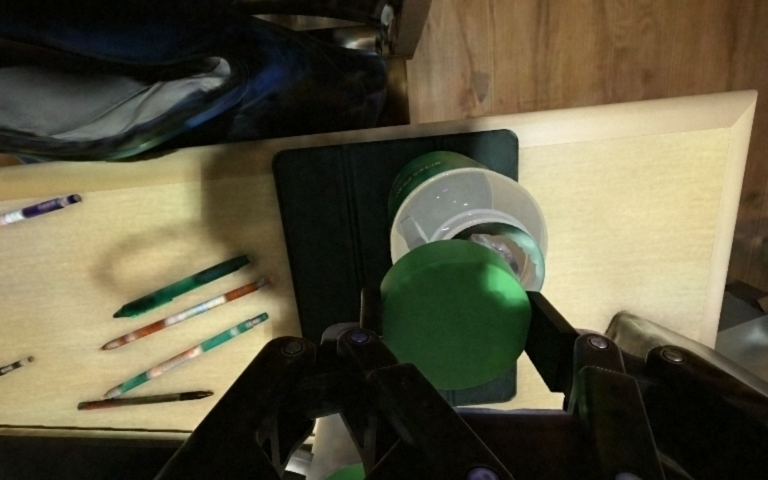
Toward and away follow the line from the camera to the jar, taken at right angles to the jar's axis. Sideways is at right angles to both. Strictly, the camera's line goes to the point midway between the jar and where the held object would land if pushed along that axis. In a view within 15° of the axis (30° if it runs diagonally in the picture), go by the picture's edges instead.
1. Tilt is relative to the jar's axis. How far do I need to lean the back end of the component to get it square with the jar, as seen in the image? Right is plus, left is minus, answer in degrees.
2°
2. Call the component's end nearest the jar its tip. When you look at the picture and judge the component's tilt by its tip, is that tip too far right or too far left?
The tip is too far right.
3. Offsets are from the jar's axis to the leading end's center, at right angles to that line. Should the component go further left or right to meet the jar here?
right
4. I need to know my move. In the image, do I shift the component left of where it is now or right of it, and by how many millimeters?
Right of it, 20.7 mm
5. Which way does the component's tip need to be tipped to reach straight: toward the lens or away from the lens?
Away from the lens, by 4°.
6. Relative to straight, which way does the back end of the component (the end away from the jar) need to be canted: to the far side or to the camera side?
Camera side
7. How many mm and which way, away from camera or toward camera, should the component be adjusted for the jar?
0.9 mm toward the camera.
